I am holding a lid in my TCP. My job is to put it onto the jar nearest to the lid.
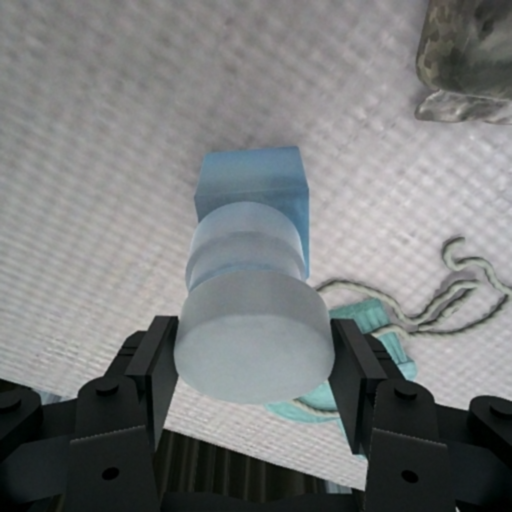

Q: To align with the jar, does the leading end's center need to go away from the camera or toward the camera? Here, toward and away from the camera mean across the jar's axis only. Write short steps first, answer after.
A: Leading end at [254, 320], jar at [245, 308]
Gap along the axis ≈ 14.8 mm
Pushed straight on, it lands at [254, 292]
Its miss has a component of 16.1 px toward the camera
Scale that way ≈ 1.98 px/mm
Offset = 16.1 / 1.98 = 8.1 mm
=> Away

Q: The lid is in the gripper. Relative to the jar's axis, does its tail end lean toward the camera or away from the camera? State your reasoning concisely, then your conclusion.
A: Leading end at [254, 320]
10 mm back along its center line: [254, 344]
If it were straight, that would be at [254, 342]
The difference has a component of 2.7 px away from the camera
At about 2.12 px/mm, that's 2.7 / 2.12 = 1.3 mm
Its tail end leans asin(1.3 / 10) = 7° that way, so its leading end points toward the camera
=> Away

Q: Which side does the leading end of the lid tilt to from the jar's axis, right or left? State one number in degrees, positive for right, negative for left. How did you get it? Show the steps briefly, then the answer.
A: Leading end at [254, 320]
10 mm back along its center line: [254, 344]
If it were straight, that would be at [254, 342]
The difference has a component of 0.6 px left
At about 3.07 px/mm, that's 0.6 / 3.07 = 0.2 mm
Its tail end leans asin(0.2 / 10) = 1° that way, so its leading end points right
=> 1
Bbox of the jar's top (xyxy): [187, 261, 303, 347]
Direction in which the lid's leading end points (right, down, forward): [0.01, -0.68, 0.73]
